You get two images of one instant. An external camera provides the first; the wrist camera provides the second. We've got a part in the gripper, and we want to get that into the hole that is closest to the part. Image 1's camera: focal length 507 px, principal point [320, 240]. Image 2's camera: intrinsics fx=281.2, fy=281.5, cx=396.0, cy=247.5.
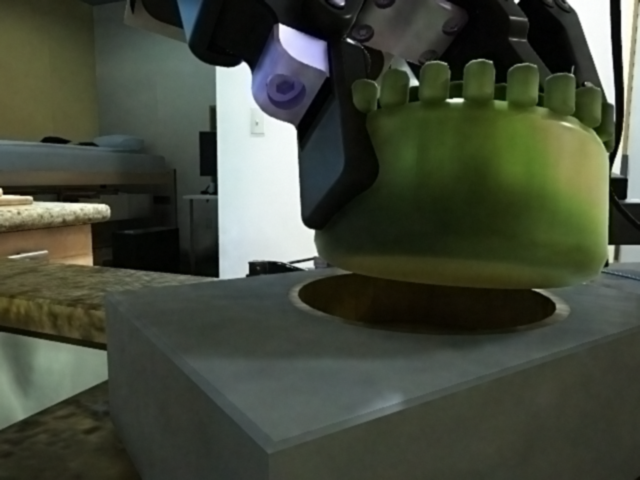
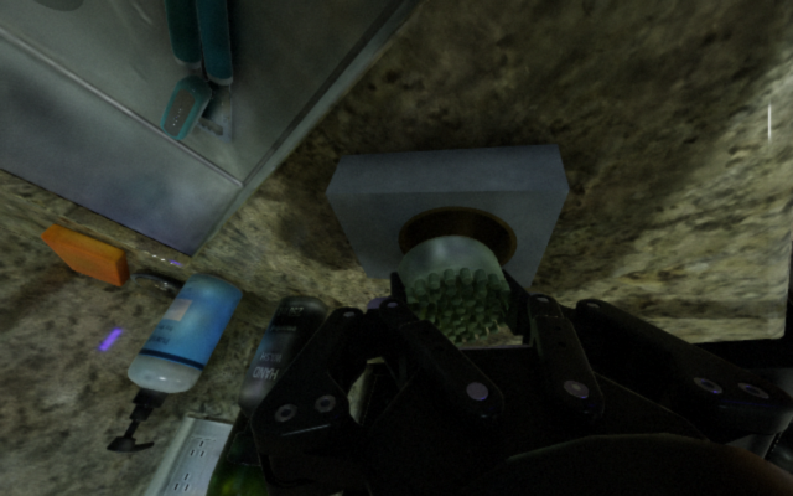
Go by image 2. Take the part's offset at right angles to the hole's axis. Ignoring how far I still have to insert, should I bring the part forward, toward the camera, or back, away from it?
I should bring it forward.
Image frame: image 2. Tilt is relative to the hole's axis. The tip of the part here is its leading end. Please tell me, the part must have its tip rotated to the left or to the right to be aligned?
To the right.
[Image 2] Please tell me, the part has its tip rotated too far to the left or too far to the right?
Too far to the left.
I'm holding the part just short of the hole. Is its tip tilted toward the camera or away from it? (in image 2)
Away from the camera.
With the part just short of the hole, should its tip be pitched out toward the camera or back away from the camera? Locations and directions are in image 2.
Out toward the camera
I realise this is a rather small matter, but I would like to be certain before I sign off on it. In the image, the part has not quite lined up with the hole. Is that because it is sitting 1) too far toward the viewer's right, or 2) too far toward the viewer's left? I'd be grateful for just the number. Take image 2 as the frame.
2
